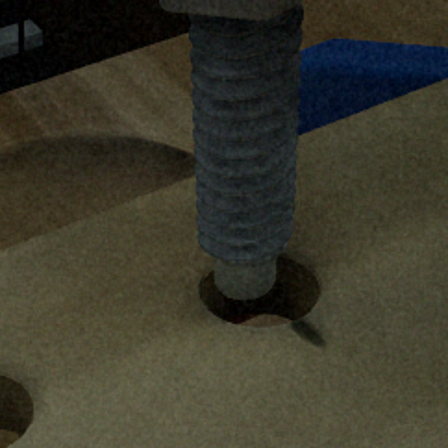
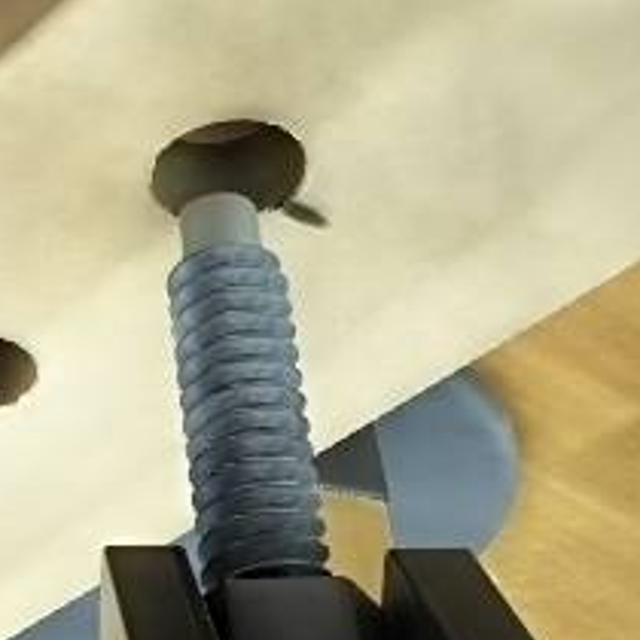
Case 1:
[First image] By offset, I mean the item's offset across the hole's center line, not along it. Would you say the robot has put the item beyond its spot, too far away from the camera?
No

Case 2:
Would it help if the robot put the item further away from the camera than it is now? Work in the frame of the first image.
Yes

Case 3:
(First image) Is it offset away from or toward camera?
Toward

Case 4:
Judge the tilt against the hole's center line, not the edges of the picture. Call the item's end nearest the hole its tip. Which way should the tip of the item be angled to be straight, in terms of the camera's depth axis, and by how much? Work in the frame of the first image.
Toward the camera, 5°

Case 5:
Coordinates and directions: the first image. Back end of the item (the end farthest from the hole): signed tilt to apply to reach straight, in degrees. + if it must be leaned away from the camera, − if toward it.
5°

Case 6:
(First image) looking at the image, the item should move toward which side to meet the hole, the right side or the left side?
the right side

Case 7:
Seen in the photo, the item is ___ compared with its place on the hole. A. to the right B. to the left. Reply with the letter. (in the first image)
B

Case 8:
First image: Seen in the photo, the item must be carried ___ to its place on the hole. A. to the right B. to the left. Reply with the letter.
A
